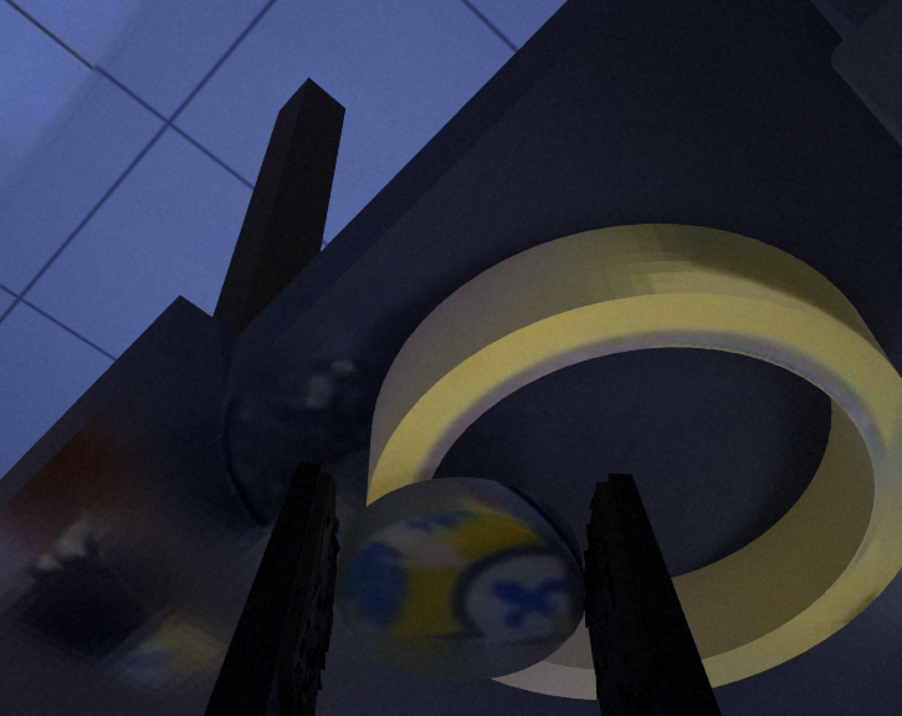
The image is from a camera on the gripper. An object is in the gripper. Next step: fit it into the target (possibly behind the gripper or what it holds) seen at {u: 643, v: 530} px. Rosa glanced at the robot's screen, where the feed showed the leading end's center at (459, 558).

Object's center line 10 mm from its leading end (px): (459, 601)
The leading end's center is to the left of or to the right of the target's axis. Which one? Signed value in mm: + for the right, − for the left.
-33.7
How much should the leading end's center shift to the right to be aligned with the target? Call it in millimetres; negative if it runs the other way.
33.7
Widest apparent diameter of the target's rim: 459 px
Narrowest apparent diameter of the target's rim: 317 px
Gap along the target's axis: 2.1 mm
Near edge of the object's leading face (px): (440, 472)
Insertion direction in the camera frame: [0.00, -0.58, 0.81]
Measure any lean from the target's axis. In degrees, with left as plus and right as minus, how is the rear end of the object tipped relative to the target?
+2°
